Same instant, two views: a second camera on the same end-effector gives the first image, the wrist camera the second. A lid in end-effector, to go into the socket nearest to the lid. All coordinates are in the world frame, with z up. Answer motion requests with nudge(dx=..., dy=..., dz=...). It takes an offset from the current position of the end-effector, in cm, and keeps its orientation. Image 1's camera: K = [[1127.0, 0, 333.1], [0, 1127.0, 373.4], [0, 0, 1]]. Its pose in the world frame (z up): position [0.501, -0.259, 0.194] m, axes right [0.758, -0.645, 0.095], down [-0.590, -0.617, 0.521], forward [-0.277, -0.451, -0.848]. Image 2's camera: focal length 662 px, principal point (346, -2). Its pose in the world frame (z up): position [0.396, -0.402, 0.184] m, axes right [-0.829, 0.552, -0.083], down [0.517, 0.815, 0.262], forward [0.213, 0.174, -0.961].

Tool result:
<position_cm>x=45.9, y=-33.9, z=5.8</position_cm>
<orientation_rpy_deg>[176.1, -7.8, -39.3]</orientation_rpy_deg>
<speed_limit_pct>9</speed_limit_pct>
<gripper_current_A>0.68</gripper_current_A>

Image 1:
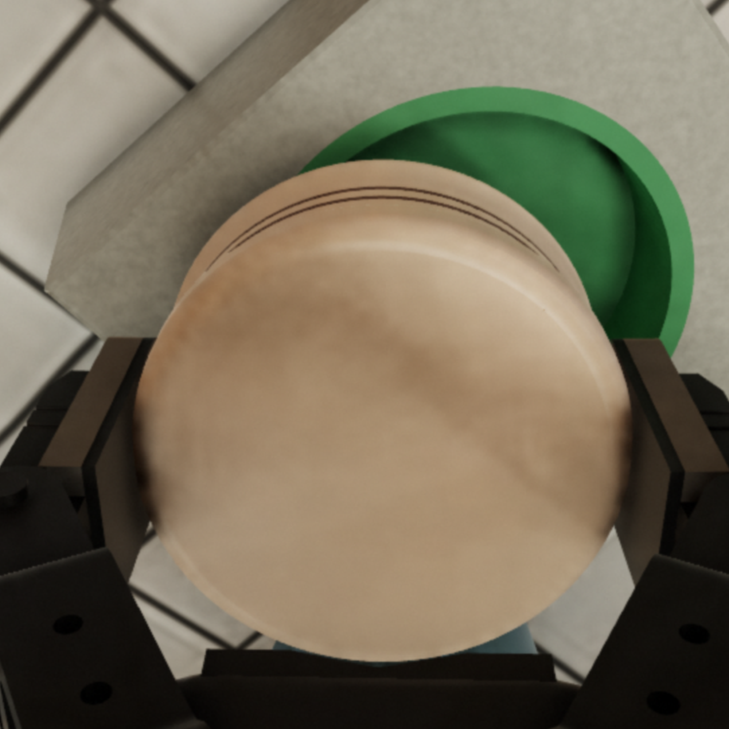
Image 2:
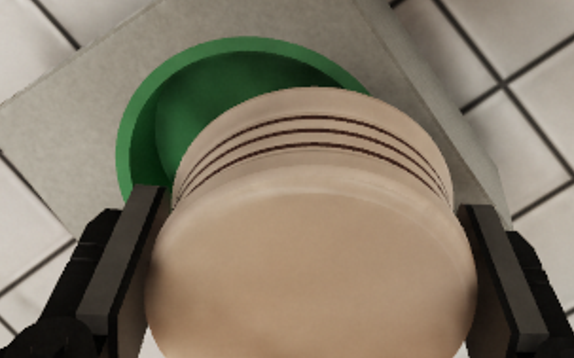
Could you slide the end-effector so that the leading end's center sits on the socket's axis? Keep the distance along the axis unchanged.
nudge(dx=1.4, dy=-0.9, dz=0.0)

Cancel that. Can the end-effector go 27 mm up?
nudge(dx=0.0, dy=0.0, dz=2.7)
